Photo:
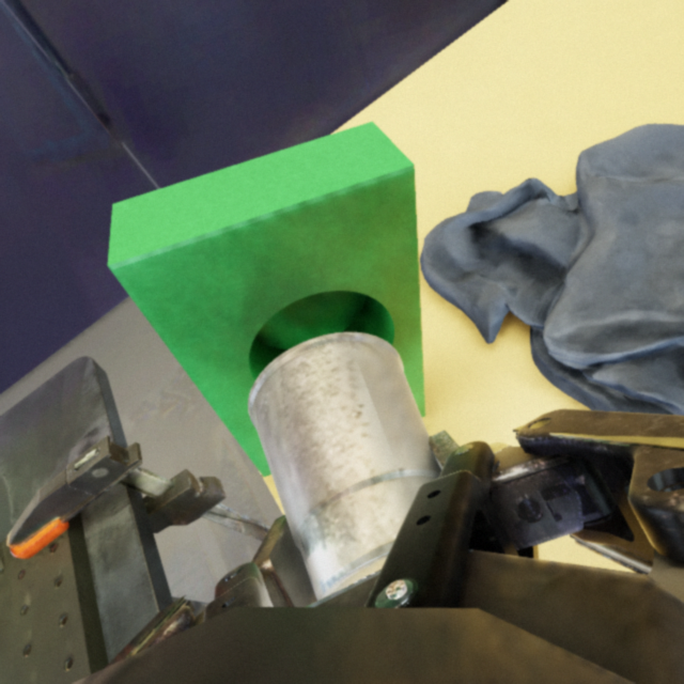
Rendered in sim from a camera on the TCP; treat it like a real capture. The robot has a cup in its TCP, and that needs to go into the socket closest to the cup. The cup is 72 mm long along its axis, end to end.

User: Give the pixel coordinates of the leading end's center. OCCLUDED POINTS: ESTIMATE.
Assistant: (328, 392)

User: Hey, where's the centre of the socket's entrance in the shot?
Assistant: (324, 352)

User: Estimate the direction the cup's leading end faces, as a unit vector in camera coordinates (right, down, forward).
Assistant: [-0.31, -0.68, 0.66]

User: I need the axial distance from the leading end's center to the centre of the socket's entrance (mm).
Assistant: 24

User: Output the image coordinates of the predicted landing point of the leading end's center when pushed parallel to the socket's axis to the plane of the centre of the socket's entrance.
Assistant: (313, 350)

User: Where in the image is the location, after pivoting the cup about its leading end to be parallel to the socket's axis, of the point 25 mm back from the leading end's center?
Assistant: (347, 444)

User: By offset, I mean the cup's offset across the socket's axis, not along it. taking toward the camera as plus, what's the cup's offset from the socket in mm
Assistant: +4 mm

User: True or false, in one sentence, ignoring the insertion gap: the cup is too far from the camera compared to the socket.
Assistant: False, it is not too far from the camera.

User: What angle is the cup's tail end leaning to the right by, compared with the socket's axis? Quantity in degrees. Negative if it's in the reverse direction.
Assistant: 1

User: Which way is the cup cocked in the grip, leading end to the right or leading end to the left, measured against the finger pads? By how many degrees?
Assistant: 1° right
